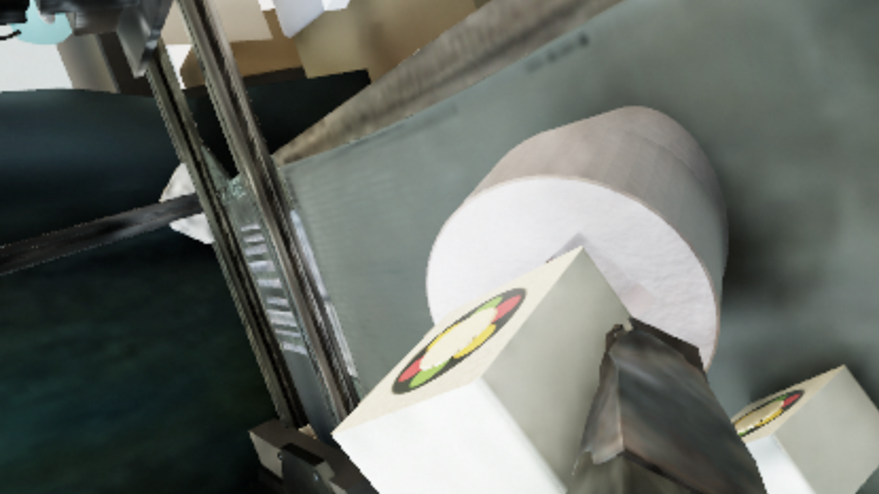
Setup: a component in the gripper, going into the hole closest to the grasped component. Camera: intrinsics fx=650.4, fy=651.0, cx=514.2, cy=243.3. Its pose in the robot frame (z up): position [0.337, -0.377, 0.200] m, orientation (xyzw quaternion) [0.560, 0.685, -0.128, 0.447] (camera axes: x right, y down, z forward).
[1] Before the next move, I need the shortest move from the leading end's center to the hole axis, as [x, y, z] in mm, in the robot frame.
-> [20.4, -3.1, 1.9]
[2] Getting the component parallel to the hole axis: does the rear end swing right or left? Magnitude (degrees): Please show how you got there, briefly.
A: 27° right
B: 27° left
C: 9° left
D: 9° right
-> Leading end at [542, 325]
30 mm back along its center line: [461, 433]
If it were straight, that would be at [492, 435]
The difference has a component of 30.0 px left
At about 6.47 px/mm, that's 30.0 / 6.47 = 4.6 mm
Its rear end leans asin(4.6 / 30) = 9° that way, so its leading end points right
Answer: D
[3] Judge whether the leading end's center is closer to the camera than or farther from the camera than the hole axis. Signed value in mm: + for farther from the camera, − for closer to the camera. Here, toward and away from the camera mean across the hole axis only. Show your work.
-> Leading end at [542, 325], hole at [563, 315]
Gap along the axis ≈ 33.4 mm
Pushed straight in, it lands at [579, 245]
Its miss has a component of 70.4 px closer to the camera
Scale that way ≈ 3.44 px/mm
Offset = 70.4 / 3.44 = 20.5 mm
Answer: -20.5
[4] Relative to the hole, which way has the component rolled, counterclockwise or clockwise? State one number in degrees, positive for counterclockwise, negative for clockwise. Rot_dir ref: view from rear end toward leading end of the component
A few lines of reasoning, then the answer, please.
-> Across its leading end, its midline runs from [510, 281] to [574, 368]
Matched to the hole, that would run from [502, 286] to [583, 364]
So it's rolled about 13° clockwise
Answer: -13
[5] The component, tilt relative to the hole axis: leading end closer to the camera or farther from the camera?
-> closer
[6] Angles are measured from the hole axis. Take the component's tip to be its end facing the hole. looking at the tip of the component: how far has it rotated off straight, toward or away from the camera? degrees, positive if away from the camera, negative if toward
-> -6°
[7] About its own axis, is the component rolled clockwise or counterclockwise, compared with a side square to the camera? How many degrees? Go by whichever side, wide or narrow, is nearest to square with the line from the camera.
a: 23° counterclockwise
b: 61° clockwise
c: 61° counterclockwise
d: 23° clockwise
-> d
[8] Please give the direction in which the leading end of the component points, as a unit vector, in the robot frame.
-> [-0.05, -0.37, -0.93]
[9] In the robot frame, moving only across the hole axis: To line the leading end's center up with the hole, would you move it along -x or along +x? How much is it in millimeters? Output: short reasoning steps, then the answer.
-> Move right ≈ 3.2 mm, along [0.33, 0.80, -0.50]
Move farther from the camera ≈ 20.5 mm, along [0.95, -0.28, 0.17]
x: 3.2 × 0.33 + 20.5 × 0.95 = 20.5 mm
Answer: 20.5 mm +x
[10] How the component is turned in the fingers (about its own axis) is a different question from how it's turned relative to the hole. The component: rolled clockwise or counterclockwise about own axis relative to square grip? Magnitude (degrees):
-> 11° clockwise
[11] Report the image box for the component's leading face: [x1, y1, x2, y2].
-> [448, 243, 654, 391]
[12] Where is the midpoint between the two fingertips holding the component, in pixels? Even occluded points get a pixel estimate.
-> [573, 387]
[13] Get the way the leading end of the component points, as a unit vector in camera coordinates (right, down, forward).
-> [0.46, -0.47, 0.75]
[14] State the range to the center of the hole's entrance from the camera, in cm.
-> 16.5 cm
